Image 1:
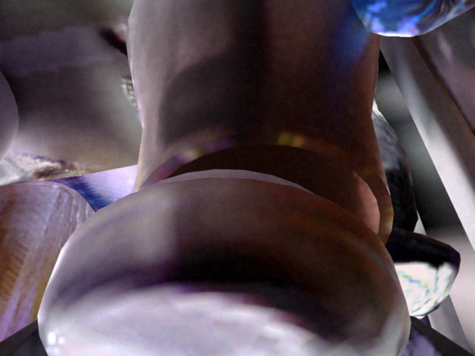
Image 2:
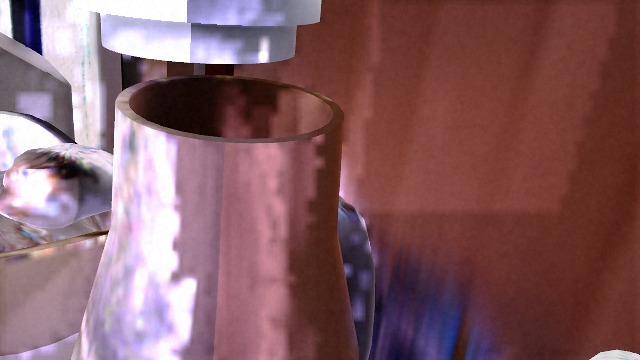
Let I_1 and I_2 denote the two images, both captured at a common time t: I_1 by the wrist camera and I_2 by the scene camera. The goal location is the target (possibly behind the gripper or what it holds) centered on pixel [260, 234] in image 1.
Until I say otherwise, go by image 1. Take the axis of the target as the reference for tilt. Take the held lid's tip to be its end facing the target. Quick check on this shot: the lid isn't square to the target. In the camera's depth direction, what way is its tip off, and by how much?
Away from the camera, 4°

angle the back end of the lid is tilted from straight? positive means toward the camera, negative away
+4°

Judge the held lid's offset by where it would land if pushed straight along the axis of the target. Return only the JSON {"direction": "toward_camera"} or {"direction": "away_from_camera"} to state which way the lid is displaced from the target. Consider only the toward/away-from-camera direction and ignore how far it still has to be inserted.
{"direction": "toward_camera"}

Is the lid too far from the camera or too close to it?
Too close to the camera, by 9 mm.

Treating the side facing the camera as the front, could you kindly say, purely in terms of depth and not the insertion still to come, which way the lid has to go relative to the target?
Toward the back

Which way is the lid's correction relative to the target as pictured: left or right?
Right

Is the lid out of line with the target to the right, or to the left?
left

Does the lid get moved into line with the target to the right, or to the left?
right
